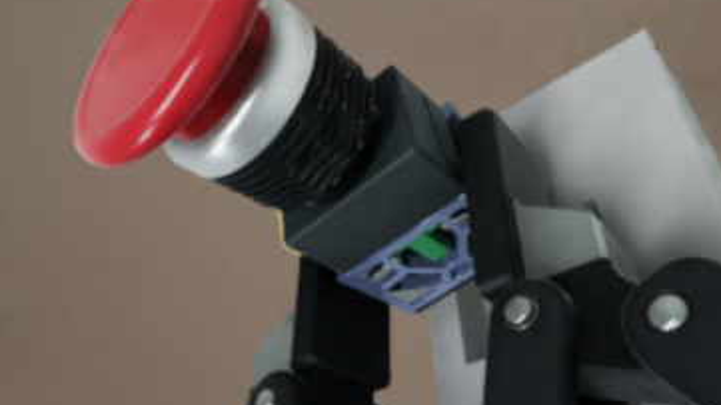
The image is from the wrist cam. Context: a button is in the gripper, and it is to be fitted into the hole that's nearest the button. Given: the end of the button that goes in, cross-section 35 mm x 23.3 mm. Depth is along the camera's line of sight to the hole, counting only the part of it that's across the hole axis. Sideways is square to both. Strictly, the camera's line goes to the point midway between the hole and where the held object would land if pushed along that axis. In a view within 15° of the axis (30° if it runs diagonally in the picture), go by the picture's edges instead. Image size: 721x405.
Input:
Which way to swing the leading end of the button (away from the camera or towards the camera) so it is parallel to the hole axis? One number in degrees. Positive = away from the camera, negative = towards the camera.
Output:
0
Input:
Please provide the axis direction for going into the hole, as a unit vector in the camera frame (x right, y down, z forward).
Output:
[0.59, 0.39, 0.71]
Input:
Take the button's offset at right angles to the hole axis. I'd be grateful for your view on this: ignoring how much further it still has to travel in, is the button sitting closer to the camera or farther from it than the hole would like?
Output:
farther
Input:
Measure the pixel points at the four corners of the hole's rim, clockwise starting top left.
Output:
[451, 264], [594, 197], [629, 305], [465, 365]
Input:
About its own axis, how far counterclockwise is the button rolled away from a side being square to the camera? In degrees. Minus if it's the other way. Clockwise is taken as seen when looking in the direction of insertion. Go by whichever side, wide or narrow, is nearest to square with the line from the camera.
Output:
-30
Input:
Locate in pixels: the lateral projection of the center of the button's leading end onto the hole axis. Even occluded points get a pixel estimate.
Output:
[526, 280]
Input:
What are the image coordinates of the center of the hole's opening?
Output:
[529, 282]
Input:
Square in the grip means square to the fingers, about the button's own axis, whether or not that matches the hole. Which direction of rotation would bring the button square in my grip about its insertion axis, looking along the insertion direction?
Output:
Clockwise
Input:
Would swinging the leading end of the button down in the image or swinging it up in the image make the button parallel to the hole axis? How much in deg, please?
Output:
0 degrees
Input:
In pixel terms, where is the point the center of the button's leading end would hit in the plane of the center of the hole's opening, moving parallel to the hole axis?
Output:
[470, 241]
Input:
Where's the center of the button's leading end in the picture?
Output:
[466, 239]
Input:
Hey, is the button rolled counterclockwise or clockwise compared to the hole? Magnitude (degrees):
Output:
counterclockwise, 8 degrees
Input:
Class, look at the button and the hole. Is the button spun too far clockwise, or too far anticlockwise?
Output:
anticlockwise
